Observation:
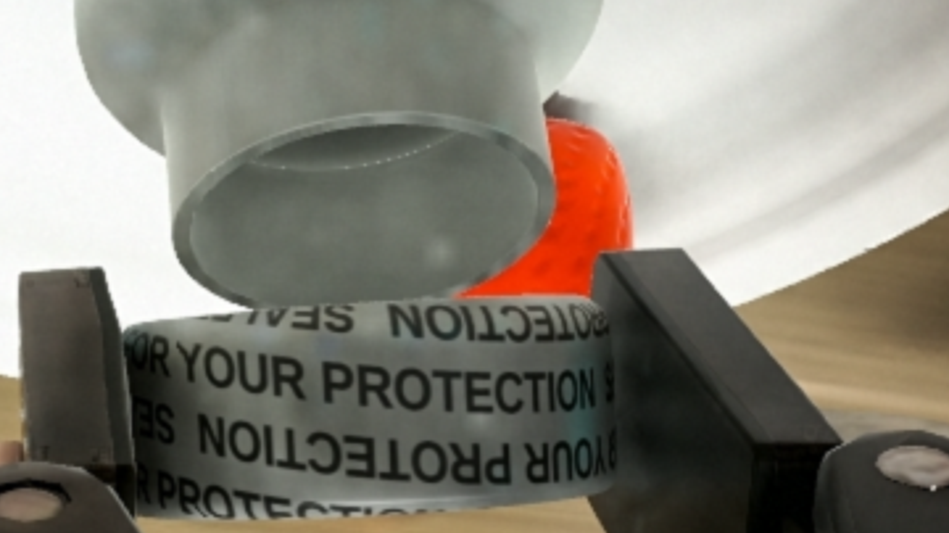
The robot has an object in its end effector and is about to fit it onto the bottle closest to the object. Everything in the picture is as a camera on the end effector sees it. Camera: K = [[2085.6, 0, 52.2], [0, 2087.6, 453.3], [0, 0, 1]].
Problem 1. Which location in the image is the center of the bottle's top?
(362, 225)
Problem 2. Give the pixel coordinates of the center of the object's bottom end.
(353, 311)
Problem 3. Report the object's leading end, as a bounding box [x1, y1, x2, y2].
[112, 292, 602, 327]
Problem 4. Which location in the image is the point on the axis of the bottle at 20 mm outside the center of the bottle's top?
(388, 440)
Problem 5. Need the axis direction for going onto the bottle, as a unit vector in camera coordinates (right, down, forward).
[-0.04, -0.90, 0.44]
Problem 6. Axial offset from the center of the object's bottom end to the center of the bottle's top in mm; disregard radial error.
10.1 mm
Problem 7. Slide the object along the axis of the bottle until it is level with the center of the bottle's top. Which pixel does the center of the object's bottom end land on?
(341, 204)
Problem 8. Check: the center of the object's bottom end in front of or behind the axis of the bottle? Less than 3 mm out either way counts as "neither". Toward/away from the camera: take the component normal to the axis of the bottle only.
In front
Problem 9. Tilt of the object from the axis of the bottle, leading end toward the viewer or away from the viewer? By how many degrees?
Toward, 27°
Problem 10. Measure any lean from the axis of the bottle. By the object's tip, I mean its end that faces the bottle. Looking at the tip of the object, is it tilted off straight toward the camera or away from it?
Toward
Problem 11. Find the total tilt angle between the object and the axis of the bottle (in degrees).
27°
